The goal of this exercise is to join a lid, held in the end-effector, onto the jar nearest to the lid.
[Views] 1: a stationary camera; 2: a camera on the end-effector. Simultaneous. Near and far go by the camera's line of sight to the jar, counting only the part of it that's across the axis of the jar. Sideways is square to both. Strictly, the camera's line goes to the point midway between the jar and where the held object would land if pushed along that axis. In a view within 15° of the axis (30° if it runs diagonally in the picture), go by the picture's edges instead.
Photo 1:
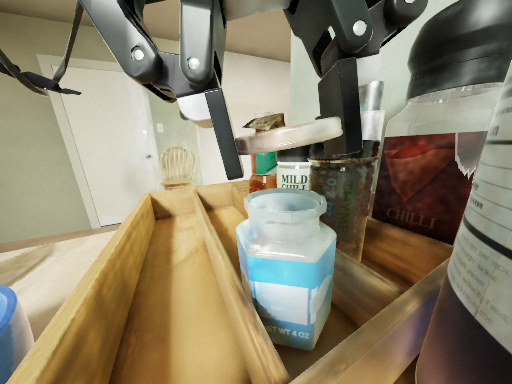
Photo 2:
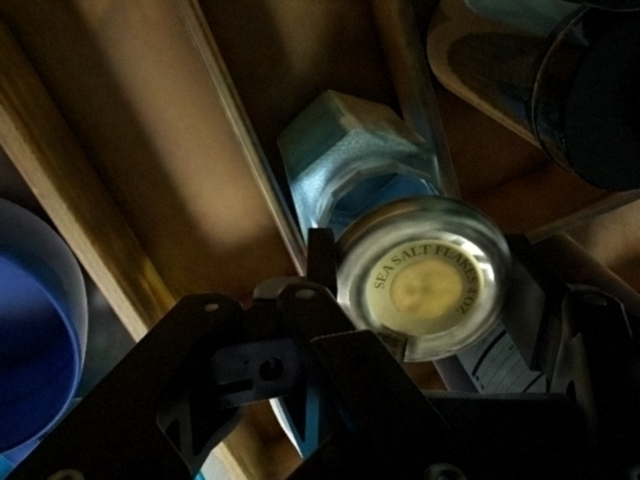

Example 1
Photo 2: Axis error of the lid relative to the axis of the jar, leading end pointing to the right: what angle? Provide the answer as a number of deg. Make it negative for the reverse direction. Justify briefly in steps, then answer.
Leading end at (417, 277)
10 mm back along its center line: (423, 299)
If it were straight, that would be at (429, 297)
The difference has a component of 6.0 px to the left
At about 3.91 px/mm, that's 6.0 / 3.91 = 1.5 mm
Its tail end leans asin(1.5 / 10) = 9° that way, so its leading end points to the right
Answer: 9
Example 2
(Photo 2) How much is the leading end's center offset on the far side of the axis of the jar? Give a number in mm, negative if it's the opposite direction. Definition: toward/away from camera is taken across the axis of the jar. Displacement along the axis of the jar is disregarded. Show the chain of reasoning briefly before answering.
Photo 2: leading end at (417, 277), jar at (387, 232)
Photo 1: leading end at (284, 144), jar at (283, 197)
Let g be the gap along the axis, d the offset away from photo 2's camera, and s the offset to the right in photo 2
s ≈ 0.3 mm
In photo 2 it looks 14.7 mm out along the axis: 0.53 g + 0.85 d = 14.7
In photo 1 it looks 26.1 mm out along the axis: 0.95 g - 0.21 d + 0.22 s = 26.1
Solving: g = 27.4 mm, d = 0.2 mm
Answer: 0.2
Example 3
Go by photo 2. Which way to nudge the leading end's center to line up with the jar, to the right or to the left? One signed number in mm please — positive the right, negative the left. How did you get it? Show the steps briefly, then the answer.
Leading end at (417, 277), jar at (387, 232)
Gap along the axis ≈ 27.4 mm
Pushed straight on, it lands at (388, 232)
Its miss has a component of 0.9 px to the right
Scale that way ≈ 3.22 px/mm
Offset = 0.9 / 3.22 = 0.3 mm
Answer: -0.3
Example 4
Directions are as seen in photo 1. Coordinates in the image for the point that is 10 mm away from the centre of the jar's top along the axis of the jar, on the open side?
(283, 179)
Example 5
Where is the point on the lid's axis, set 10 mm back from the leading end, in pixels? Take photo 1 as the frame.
(281, 122)
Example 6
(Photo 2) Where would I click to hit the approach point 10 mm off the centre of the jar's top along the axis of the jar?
(396, 247)
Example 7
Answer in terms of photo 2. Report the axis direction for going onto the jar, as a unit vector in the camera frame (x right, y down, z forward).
[-0.18, -0.46, 0.87]
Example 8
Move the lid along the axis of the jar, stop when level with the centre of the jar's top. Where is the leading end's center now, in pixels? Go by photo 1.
(284, 197)
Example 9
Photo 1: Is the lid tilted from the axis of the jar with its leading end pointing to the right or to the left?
Right
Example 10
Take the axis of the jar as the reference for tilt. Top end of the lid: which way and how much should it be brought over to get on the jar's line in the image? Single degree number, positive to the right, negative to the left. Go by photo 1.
8°
